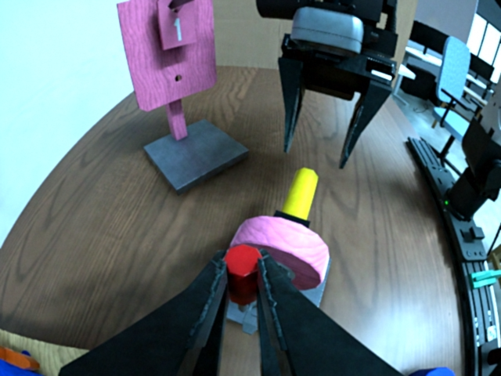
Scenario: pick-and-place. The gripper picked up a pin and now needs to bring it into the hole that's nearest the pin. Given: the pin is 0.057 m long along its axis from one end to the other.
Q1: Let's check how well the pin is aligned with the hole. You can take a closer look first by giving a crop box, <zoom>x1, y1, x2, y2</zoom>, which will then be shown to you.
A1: <zoom>180, 250, 280, 350</zoom>
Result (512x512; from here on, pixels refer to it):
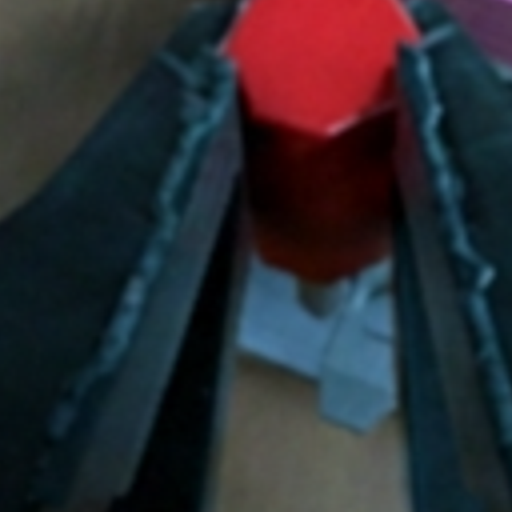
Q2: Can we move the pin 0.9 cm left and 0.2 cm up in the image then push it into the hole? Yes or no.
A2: No. That move goes the wrong way. Swing the pin's rear end 11° down in the image, pivoting on its bottom. Shift the pin 0.9 cm right and 0.2 cm up in the image. Then guide it straight in.
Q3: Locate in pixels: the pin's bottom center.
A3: (320, 311)
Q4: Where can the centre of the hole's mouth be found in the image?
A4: (392, 308)
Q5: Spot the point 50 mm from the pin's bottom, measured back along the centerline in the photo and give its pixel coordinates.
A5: (322, 93)
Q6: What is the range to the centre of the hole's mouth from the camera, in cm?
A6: 14.6 cm
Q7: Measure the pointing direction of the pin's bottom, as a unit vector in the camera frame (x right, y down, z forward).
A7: [-0.03, 0.79, 0.61]
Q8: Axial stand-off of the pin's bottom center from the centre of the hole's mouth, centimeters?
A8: Can't tell exactly from nearly end-on: about 0 to 1.2 cm. A side view would help.
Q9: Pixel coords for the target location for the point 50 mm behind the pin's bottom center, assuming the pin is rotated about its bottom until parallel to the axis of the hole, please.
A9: (314, 200)
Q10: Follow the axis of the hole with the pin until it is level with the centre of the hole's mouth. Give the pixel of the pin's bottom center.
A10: (321, 322)
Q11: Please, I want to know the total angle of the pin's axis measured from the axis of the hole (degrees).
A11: 11°
